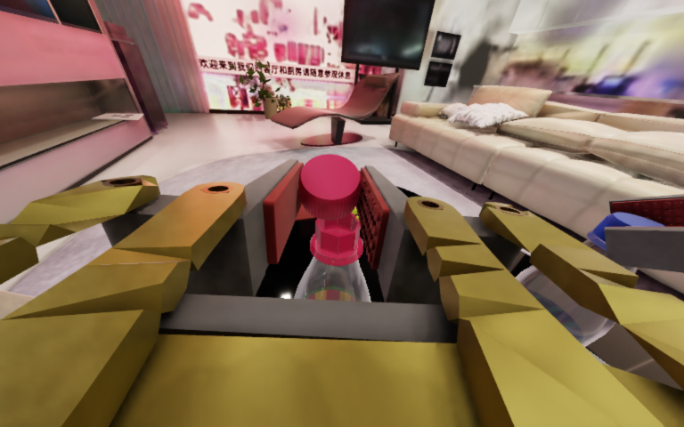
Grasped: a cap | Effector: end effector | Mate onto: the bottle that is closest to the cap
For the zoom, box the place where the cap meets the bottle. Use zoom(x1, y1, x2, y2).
zoom(270, 150, 380, 260)
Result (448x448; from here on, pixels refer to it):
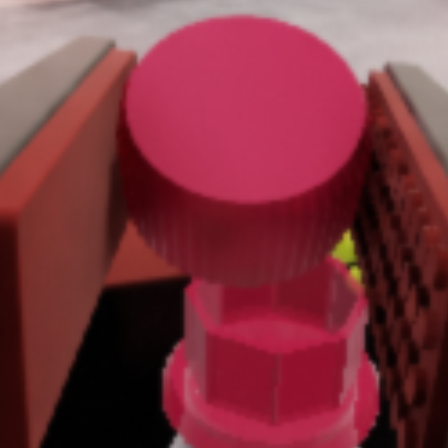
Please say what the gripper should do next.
Swing the cap's top 26 deg farther from the camera, pivoting on its lower end. Shift the cap 5.5 mm right and 4.9 mm closer to the camera. Then push it straight on.
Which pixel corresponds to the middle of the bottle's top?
[278, 292]
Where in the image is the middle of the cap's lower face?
[242, 183]
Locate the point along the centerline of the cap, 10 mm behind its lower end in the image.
[244, 135]
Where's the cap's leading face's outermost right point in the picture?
[358, 191]
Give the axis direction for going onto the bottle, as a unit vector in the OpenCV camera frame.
[-0.07, 0.83, 0.56]
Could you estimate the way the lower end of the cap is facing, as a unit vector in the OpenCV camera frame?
[-0.08, 0.50, 0.86]
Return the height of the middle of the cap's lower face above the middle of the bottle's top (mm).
13.6
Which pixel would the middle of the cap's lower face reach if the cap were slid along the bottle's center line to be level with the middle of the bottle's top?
[239, 269]
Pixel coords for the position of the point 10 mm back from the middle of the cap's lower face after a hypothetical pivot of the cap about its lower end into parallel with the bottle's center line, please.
[245, 112]
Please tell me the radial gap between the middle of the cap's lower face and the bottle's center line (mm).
7.3
